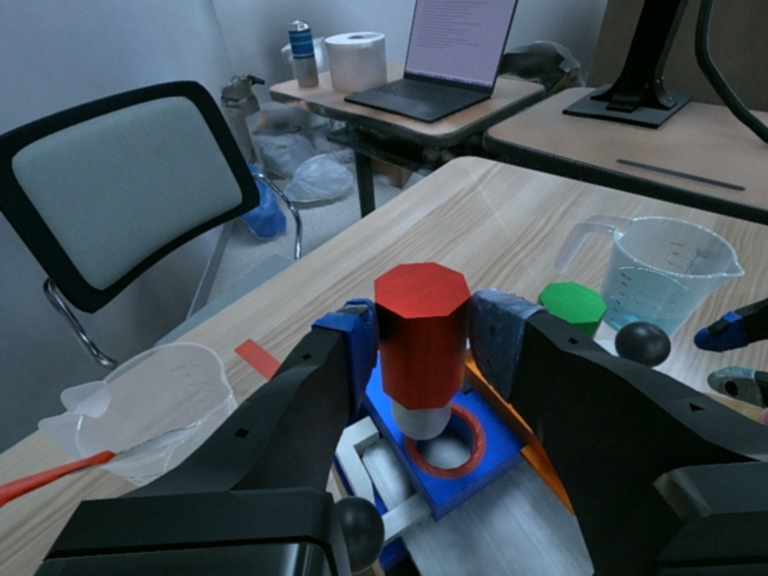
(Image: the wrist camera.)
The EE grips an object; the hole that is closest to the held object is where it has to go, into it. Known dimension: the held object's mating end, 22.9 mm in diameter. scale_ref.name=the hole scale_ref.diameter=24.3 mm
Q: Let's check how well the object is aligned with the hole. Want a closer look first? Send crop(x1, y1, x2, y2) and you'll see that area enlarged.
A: crop(310, 200, 640, 530)
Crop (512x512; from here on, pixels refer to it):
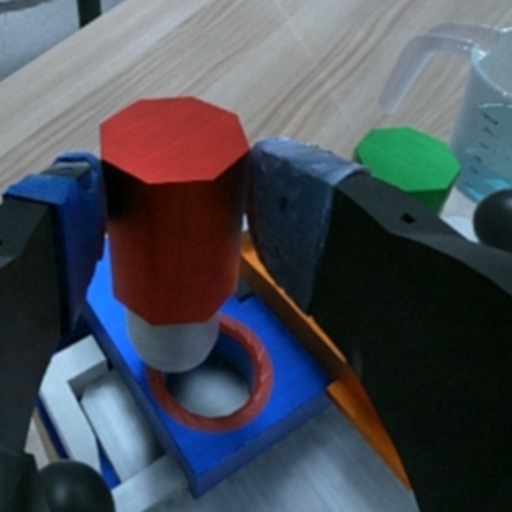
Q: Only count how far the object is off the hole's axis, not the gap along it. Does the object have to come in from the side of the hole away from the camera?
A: Yes
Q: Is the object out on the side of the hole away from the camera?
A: Yes
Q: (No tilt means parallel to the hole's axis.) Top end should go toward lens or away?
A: toward
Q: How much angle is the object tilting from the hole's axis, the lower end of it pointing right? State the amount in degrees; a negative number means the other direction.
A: 0
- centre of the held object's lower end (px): (172, 337)
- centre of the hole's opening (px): (208, 367)
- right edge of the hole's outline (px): (259, 371)
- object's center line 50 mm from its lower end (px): (172, 188)
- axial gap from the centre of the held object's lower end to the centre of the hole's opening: 9.7 mm
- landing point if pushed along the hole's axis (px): (172, 356)
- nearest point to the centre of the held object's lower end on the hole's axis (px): (209, 348)
